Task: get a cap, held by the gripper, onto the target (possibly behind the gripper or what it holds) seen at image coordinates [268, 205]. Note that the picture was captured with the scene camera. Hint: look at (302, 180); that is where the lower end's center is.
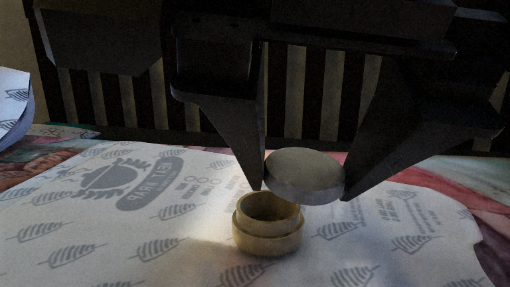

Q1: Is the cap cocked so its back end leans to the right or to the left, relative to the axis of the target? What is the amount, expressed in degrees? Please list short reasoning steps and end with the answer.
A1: Lower end at (302, 180)
10 mm back along its center line: (306, 163)
If it were straight, that would be at (303, 162)
The difference has a component of 2.4 px to the right
At about 2.13 px/mm, that's 2.4 / 2.13 = 1.1 mm
Its back end leans asin(1.1 / 10) = 6° that way, so its lower end points to the left
Answer: Right, 6 degrees

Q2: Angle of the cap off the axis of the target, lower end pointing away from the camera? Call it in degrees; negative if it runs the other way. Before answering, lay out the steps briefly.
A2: If it were straight, the cap would be seen about 62° from end-on
It's seen about 57° from end-on
Its back end leans 62 - 57 = 5° nearer to the camera, so its lower end points further from the camera
Answer: 5

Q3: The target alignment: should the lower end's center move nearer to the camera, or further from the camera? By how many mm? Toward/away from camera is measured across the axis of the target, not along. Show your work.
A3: Lower end at (302, 180), target at (268, 205)
Gap along the axis ≈ 18.9 mm
Pushed straight on, it lands at (300, 214)
Its miss has a component of 7.0 px nearer to the camera
Scale that way ≈ 1.05 px/mm
Offset = 7.0 / 1.05 = 6.7 mm
Answer: Further, 6.7 mm
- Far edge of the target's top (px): (270, 189)
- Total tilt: 9 degrees
